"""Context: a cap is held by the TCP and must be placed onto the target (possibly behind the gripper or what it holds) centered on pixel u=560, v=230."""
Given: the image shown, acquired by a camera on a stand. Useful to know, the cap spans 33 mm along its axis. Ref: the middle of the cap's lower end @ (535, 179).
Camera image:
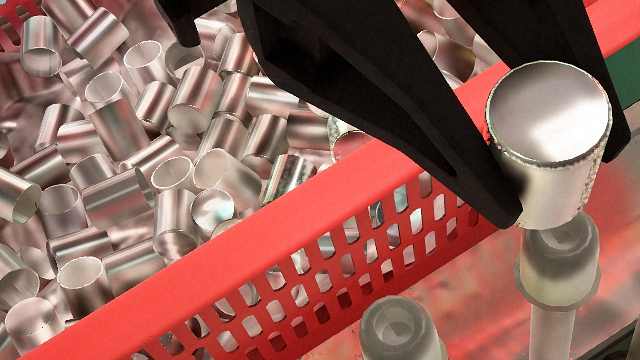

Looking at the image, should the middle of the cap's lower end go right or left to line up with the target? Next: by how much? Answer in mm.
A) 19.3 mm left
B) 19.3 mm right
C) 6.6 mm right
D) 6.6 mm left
C
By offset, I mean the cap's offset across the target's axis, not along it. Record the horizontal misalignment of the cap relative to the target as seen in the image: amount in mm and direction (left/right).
6.6 mm left
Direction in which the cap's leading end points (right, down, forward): [0.12, 0.43, 0.89]
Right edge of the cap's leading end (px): (591, 183)
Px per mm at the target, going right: 3.9
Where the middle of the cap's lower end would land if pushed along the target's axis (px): (534, 247)
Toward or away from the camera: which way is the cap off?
Toward the camera
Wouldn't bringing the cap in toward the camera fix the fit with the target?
No
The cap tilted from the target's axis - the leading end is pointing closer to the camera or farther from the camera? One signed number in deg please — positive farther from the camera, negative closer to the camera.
5
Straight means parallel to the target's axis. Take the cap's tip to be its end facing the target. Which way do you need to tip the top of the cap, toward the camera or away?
away
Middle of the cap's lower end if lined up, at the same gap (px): (565, 160)
